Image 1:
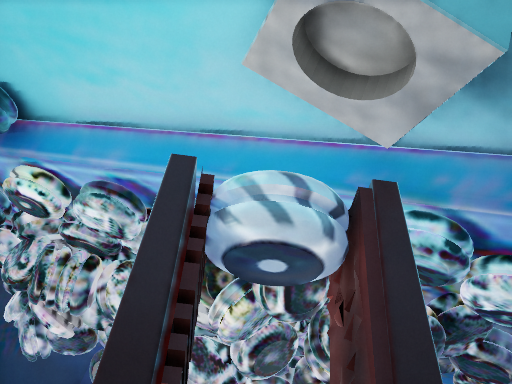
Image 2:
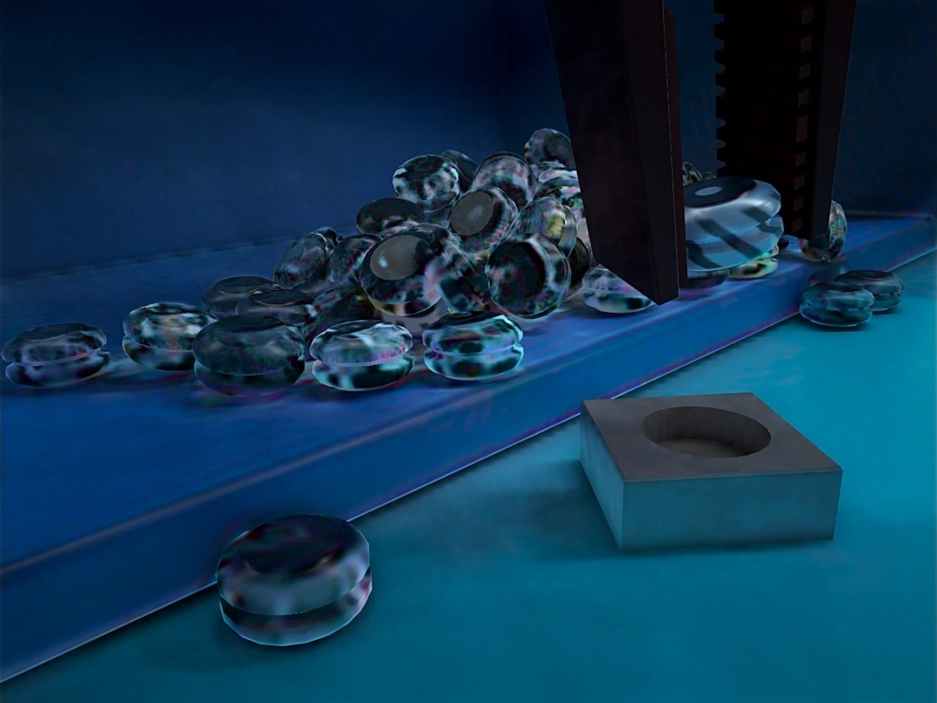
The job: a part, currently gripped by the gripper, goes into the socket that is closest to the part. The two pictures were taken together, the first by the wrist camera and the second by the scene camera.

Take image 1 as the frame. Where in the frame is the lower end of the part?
[278, 198]
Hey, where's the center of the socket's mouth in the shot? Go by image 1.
[352, 54]
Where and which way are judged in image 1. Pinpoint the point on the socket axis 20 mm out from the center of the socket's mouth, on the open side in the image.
[319, 135]
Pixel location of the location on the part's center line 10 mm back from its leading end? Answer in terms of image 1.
[273, 254]
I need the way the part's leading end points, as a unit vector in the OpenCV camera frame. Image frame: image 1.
[0.09, -0.84, 0.53]
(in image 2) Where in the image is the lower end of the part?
[717, 255]
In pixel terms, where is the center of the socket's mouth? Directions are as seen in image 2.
[704, 429]
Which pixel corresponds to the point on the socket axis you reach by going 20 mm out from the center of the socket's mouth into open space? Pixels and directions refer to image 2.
[711, 327]
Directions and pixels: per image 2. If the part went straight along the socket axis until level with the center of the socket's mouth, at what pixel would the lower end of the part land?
[704, 421]
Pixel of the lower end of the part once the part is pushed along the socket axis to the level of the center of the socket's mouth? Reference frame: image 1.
[334, 62]
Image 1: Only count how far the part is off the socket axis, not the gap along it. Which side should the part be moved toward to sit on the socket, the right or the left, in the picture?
right
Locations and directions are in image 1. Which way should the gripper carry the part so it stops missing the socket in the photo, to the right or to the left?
It should carry it to the right.
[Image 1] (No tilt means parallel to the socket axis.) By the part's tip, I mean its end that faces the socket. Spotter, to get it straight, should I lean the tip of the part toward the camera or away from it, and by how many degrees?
Toward the camera, 3°
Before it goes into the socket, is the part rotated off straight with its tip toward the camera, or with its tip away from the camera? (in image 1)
It's rotated with its tip away from the camera.
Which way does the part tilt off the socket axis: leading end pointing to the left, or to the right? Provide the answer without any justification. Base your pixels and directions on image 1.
Left
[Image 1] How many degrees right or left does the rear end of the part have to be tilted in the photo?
15° left.
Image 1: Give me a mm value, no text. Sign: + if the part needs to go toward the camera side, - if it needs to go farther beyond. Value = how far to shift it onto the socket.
3.5
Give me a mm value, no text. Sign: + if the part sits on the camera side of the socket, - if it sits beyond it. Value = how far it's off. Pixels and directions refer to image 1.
-3.5
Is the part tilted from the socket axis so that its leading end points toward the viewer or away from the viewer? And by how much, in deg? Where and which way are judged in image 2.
Away, 11 degrees
